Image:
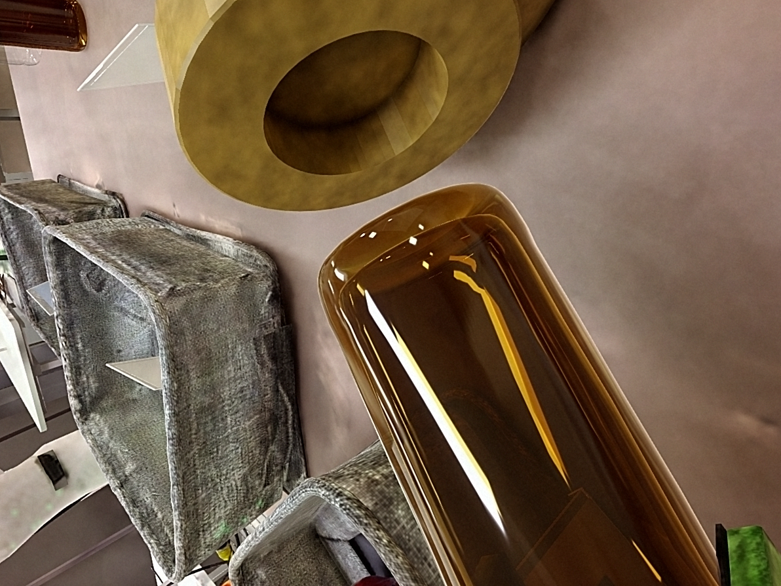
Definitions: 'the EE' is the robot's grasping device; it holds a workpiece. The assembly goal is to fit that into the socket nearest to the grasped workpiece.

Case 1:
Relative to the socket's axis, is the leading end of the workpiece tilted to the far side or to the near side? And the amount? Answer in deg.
Near side, 7 degrees
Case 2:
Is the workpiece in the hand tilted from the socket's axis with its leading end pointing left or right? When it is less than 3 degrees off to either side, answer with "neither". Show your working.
Leading end at (404, 234)
50 mm back along its center line: (498, 420)
If it were straight, that would be at (483, 429)
The difference has a component of 17.2 px right
At about 4.49 px/mm, that's 17.2 / 4.49 = 3.8 mm
Its back end leans asin(3.8 / 50) = 4° that way, so its leading end points left
=> Left
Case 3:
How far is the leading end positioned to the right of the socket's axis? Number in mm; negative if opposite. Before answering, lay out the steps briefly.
Leading end at (404, 234), socket at (359, 115)
Gap along the axis ≈ 39.7 mm
Pushed straight in, it lands at (357, 117)
Its miss has a component of 2.5 px left
Scale that way ≈ 3.51 px/mm
Offset = 2.5 / 3.51 = 0.7 mm
=> -0.7
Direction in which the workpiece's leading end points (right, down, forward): [-0.42, -0.87, 0.25]
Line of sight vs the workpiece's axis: 73 degrees
